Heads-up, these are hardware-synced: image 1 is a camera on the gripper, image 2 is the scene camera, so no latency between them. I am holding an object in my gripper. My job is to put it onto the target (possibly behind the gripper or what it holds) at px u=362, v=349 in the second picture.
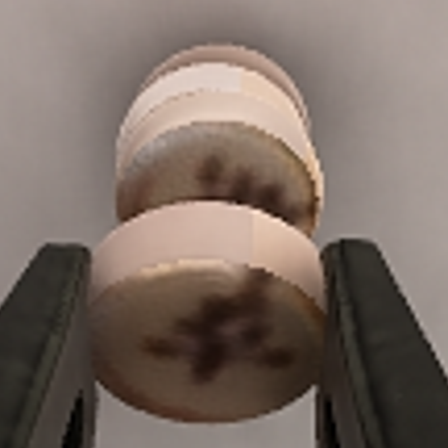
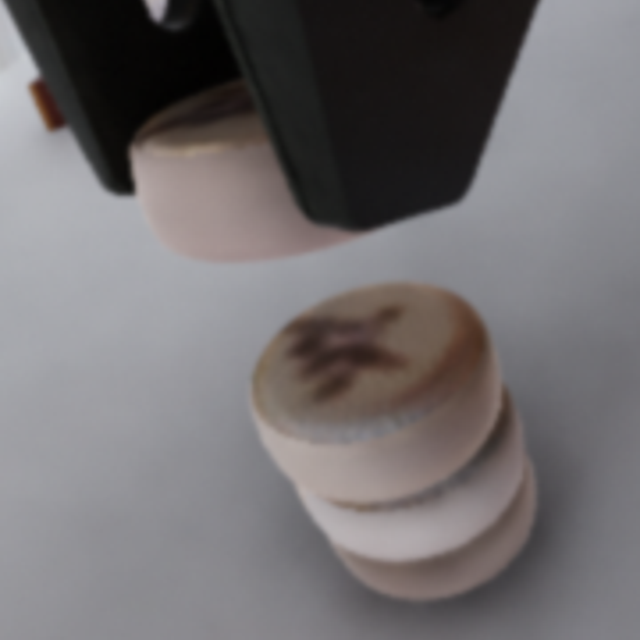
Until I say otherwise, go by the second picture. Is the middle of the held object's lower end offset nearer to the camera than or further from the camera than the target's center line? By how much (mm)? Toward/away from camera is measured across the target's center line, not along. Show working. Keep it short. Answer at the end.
The second picture: leading end at [299, 202], target at [362, 349]
The first picture: leading end at [207, 286], target at [217, 211]
Let g be the gap along the axis, d the offset away from the second picture's camera, and s the offset to the right in the second picture
s ≈ -0.9 mm
In the second picture it looks 14.2 mm out along the axis: 0.8 g + 0.6 d = 14.2
In the first picture it looks -0.7 mm across the axis (right is positive): 0.82 d - 0.57 s = -0.7
Solving: g = 18.9 mm, d = -1.5 mm
So: 1.5 mm nearer

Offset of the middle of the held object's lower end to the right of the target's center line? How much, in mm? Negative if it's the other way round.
-0.9

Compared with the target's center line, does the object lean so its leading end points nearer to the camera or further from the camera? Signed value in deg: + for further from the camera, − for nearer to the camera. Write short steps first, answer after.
Leading end at [299, 202]
10 mm back along its center line: [276, 94]
If it were straight, that would be at [264, 101]
The difference has a component of 3.5 px further from the camera
At about 3.63 px/mm, that's 3.5 / 3.63 = 1.0 mm
Its back end leans asin(1.0 / 10) = 6° that way, so its leading end points nearer to the camera
So: -6

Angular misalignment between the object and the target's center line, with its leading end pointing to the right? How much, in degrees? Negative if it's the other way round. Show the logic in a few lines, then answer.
Leading end at [299, 202]
10 mm back along its center line: [276, 94]
If it were straight, that would be at [264, 101]
The difference has a component of 13.7 px to the right
At about 12.08 px/mm, that's 13.7 / 12.08 = 1.1 mm
Its back end leans asin(1.1 / 10) = 6° that way, so its leading end points to the left
So: -6
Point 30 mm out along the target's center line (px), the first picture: [211, 362]
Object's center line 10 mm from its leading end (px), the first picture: [205, 354]
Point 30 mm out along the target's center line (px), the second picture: [268, 81]
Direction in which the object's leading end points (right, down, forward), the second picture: [0.12, 0.81, 0.58]
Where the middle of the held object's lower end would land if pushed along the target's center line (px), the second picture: [357, 361]
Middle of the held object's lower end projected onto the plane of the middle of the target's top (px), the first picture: [212, 200]
